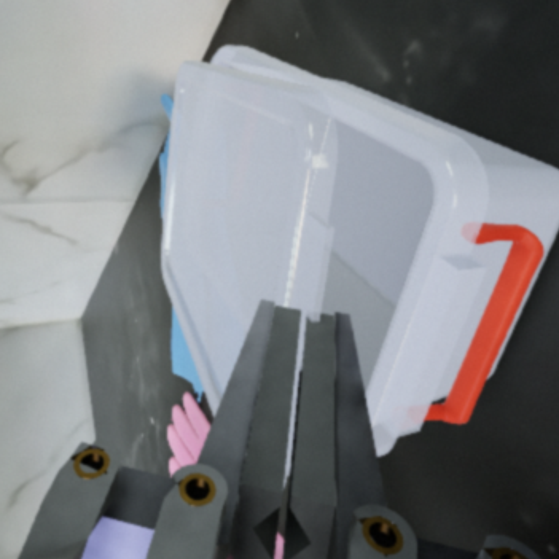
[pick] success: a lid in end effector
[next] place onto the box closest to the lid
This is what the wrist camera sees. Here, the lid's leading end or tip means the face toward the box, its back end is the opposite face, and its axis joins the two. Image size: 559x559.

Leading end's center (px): (221, 221)
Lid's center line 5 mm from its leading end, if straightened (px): (211, 221)

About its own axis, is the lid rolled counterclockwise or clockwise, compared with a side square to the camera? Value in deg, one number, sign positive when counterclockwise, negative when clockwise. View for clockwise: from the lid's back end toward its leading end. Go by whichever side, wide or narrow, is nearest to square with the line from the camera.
-19.5
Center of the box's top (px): (267, 214)

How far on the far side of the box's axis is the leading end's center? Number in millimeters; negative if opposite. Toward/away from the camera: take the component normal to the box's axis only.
-0.9

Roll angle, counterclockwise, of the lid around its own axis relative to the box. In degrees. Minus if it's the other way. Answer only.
8.5
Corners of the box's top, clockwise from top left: (206, 36), (499, 169), (366, 506), (173, 232)

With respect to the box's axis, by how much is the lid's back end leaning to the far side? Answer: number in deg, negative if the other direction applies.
10.4

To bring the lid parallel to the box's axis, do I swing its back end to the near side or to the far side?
Near side

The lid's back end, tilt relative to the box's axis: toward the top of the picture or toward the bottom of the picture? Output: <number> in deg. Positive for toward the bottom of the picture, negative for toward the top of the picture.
-3.2

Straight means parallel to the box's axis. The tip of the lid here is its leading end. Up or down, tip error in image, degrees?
Down 3.2°
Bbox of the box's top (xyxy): [173, 36, 499, 506]
